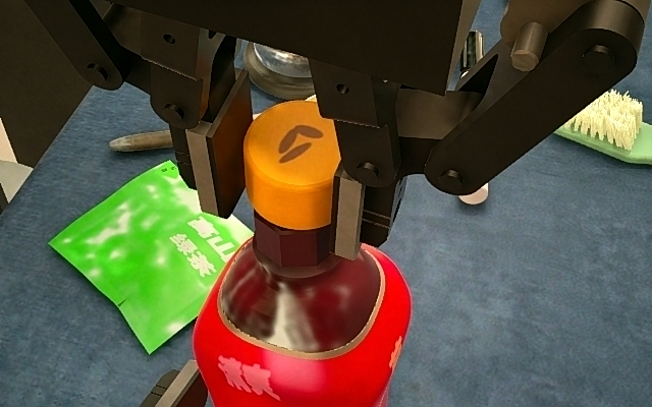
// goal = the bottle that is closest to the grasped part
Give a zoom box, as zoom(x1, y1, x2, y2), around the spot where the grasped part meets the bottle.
zoom(210, 110, 400, 300)
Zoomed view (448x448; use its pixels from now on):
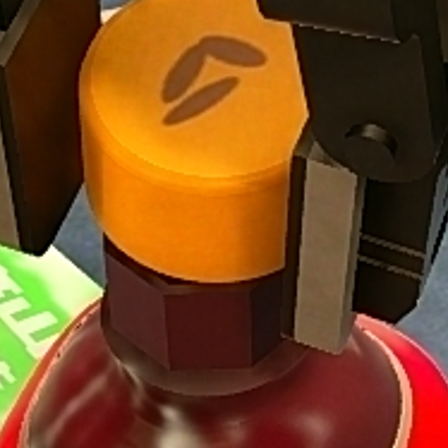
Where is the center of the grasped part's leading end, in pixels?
(217, 174)
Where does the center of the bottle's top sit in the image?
(204, 215)
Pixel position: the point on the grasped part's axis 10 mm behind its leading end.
(216, 120)
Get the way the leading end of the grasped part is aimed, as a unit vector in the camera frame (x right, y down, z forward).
[-0.01, 0.58, 0.82]
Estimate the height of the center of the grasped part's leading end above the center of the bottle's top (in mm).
5
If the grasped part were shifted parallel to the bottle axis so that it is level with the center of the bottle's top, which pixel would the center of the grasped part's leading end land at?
(218, 200)
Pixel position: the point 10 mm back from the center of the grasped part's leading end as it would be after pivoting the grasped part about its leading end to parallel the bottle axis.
(214, 113)
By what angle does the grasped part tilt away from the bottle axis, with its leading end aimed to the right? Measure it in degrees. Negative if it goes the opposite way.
-1
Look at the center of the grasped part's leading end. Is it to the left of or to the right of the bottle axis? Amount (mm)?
2 mm right
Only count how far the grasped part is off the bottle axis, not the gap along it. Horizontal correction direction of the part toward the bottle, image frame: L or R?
L
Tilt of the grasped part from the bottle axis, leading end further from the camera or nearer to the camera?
Further
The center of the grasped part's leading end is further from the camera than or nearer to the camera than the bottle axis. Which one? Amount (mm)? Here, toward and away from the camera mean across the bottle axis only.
2 mm further
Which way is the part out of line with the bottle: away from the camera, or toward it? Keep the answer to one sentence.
It is out of line away from the camera.
